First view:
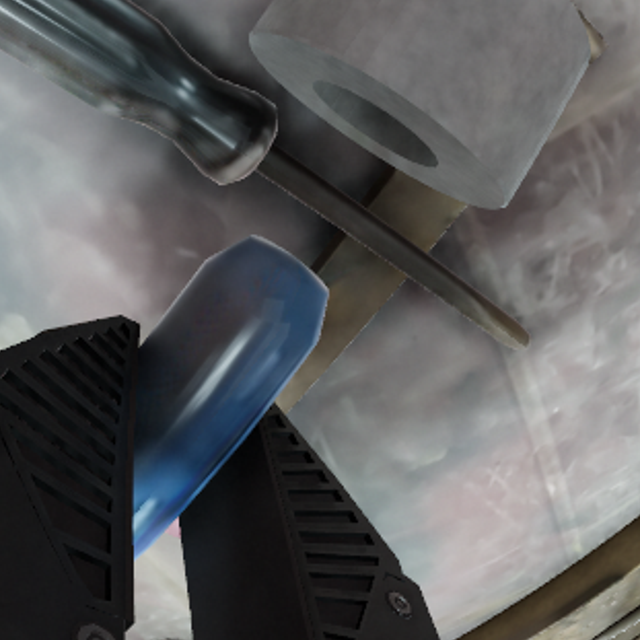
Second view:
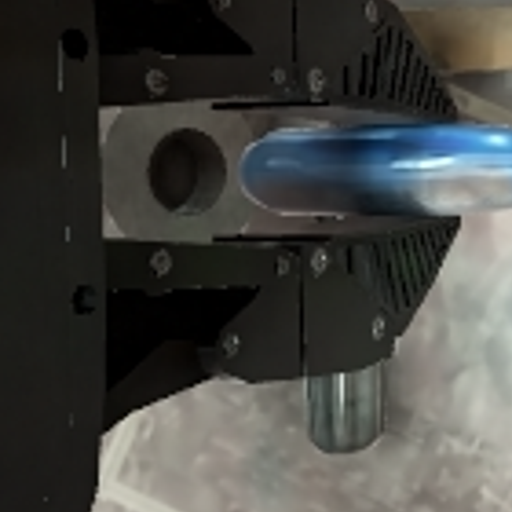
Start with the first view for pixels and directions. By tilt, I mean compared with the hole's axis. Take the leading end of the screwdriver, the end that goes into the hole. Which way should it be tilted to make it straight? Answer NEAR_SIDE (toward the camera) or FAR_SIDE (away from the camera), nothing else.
FAR_SIDE

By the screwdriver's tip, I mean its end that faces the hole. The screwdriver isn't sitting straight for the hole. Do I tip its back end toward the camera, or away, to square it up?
Toward

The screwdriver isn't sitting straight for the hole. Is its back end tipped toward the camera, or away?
Away

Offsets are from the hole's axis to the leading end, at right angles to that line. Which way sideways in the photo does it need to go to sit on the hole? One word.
left

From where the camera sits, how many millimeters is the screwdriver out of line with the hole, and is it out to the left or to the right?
1.1 mm, to the right

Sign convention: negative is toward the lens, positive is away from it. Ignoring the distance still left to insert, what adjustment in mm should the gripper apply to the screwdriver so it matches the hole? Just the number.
2.8

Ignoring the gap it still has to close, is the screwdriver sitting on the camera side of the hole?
Yes

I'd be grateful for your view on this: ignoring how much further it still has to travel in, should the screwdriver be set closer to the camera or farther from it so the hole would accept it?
farther

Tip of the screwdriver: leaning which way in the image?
Right
